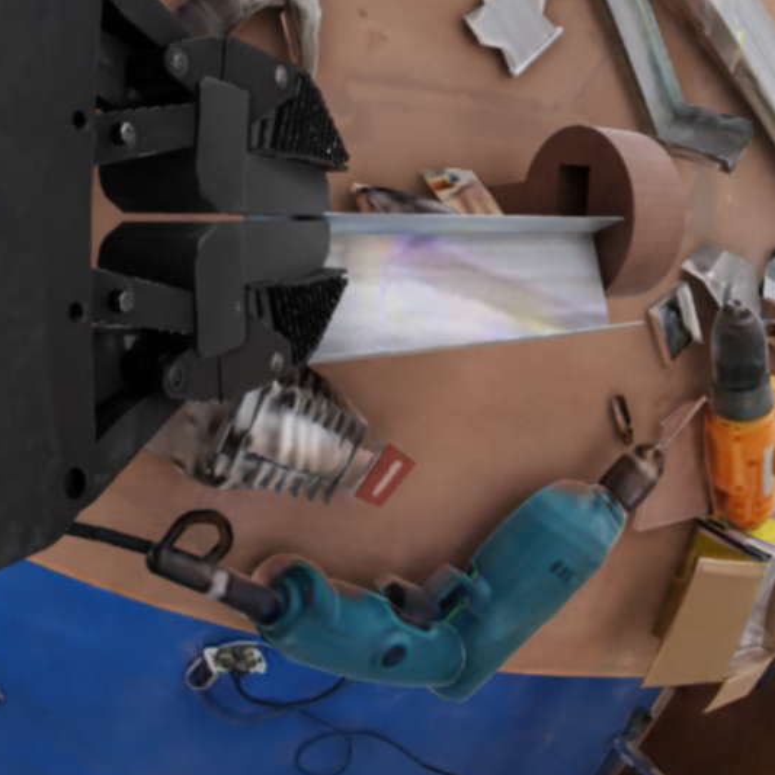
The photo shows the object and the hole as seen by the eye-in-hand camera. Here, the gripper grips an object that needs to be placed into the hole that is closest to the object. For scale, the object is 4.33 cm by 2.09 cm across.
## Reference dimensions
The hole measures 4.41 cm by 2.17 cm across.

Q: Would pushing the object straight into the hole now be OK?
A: Not yet. Twist the object 22.7° clockwise, as seen from its tail end. Shift the object 27.0 mm toward the top of the picture and 30.9 mm away from the viewer. Then slide it straight in.

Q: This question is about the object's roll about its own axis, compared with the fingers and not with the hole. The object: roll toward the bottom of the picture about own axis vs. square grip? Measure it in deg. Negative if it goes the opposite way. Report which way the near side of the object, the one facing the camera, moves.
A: -17.3

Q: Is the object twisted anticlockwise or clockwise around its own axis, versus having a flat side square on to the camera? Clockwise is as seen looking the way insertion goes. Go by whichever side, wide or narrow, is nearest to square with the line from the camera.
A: anticlockwise

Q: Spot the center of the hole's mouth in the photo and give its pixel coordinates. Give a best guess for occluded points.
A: (570, 213)

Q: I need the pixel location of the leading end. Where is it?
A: (616, 275)

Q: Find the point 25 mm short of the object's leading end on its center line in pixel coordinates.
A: (570, 278)

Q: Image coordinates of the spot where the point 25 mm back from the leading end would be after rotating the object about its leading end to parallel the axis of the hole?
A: (570, 278)

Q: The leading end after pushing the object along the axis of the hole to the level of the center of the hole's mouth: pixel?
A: (620, 275)

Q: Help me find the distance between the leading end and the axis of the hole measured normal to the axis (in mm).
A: 41.1 mm
